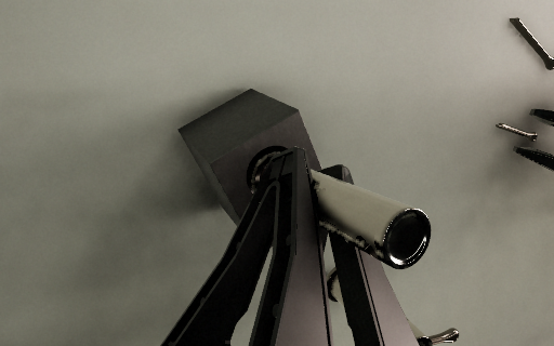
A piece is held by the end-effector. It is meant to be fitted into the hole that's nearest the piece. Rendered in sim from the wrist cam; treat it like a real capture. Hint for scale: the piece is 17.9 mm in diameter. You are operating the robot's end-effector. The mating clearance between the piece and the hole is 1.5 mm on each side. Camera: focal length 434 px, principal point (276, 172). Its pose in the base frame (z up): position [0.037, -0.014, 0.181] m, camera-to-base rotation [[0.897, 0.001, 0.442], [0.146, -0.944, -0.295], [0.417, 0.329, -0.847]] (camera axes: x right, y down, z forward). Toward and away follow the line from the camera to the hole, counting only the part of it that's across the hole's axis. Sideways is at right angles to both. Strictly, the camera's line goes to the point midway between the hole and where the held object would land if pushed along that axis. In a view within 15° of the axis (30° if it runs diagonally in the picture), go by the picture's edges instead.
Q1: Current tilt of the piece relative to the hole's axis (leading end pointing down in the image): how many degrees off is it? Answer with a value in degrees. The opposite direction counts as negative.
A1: 7
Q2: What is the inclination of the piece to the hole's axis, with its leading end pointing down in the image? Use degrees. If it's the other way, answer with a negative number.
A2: 7
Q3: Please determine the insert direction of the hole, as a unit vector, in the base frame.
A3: [0.00, 0.00, -1.00]
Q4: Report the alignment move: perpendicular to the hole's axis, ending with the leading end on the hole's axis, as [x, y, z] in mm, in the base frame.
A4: [3.5, -1.3, 0.0]
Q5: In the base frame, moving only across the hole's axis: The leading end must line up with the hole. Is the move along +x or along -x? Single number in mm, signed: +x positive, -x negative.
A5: 3.5
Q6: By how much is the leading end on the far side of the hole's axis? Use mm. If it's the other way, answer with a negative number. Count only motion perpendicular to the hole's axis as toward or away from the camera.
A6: -3.7
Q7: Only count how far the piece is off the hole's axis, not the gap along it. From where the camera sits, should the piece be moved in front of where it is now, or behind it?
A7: behind
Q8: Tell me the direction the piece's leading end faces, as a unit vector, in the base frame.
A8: [-0.03, -0.13, -0.99]
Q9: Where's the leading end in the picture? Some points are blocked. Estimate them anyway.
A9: (274, 177)
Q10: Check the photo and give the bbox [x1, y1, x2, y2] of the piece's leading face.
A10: [250, 151, 296, 202]
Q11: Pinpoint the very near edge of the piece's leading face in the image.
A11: (255, 162)
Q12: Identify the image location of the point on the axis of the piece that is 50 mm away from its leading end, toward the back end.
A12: (367, 220)
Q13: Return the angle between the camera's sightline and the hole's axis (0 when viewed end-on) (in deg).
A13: 32°
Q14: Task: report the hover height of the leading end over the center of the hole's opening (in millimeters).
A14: 8.1 mm
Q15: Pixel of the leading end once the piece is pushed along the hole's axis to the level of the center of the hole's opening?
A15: (264, 169)
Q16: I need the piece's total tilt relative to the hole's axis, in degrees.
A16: 8°
